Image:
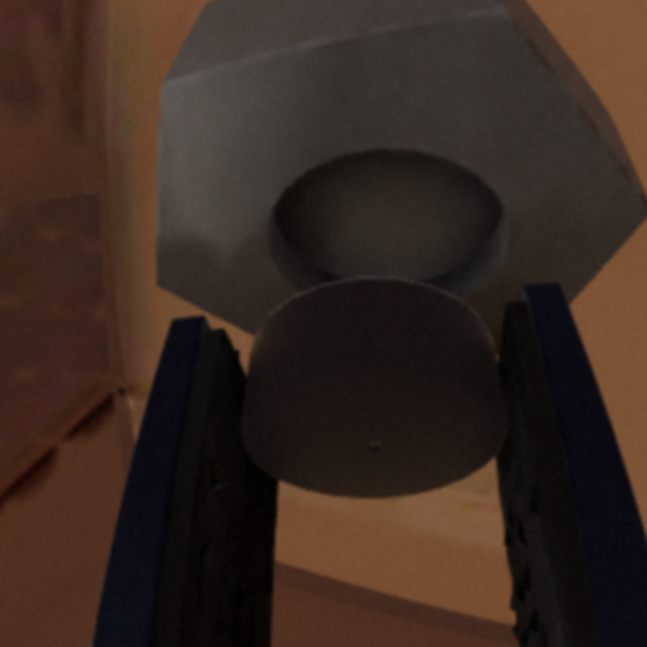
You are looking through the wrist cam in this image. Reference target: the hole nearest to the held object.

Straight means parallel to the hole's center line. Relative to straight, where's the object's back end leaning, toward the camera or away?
It's leaning toward the camera.
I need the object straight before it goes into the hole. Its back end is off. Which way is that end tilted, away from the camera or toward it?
Toward the camera.
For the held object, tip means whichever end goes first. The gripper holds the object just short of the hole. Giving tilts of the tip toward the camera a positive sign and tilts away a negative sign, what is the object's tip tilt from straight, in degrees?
-5.1°
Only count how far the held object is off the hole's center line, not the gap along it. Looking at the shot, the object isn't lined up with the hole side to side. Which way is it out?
Left
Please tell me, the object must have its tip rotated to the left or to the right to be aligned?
To the right.
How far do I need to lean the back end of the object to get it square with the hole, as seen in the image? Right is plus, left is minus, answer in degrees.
-1.6°
